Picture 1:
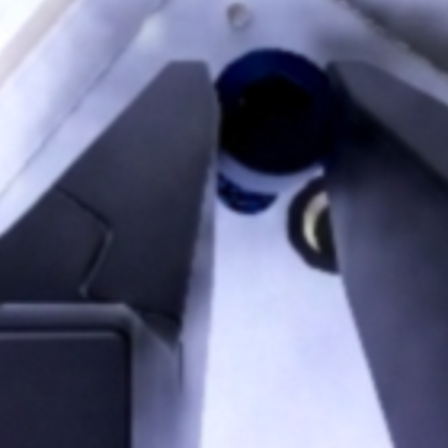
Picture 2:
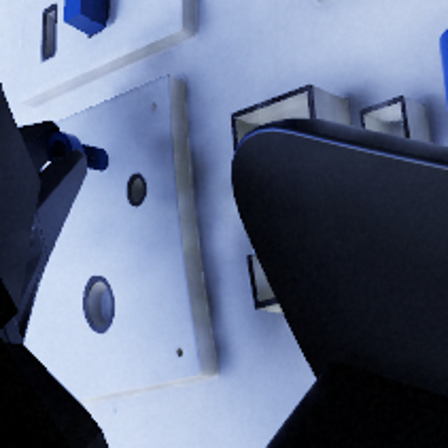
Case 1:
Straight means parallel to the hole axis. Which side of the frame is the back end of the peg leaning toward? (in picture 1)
Right
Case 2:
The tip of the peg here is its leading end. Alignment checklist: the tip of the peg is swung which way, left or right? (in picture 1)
left
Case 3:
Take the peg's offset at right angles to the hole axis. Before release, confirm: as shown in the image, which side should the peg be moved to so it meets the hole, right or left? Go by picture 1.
Right
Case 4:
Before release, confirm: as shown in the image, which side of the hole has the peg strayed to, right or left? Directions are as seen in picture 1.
Left
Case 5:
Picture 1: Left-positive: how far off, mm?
8.5 mm
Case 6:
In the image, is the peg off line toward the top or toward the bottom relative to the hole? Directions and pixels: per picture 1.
Toward the top
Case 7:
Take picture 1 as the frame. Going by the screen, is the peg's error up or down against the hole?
The error is up on the screen.
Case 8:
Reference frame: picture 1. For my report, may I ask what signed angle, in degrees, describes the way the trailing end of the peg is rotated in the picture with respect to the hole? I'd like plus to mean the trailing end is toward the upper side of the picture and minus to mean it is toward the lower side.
+3.1°
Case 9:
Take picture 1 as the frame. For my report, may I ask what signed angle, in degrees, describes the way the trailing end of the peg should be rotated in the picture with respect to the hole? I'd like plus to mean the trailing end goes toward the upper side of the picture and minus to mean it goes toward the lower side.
-3.1°
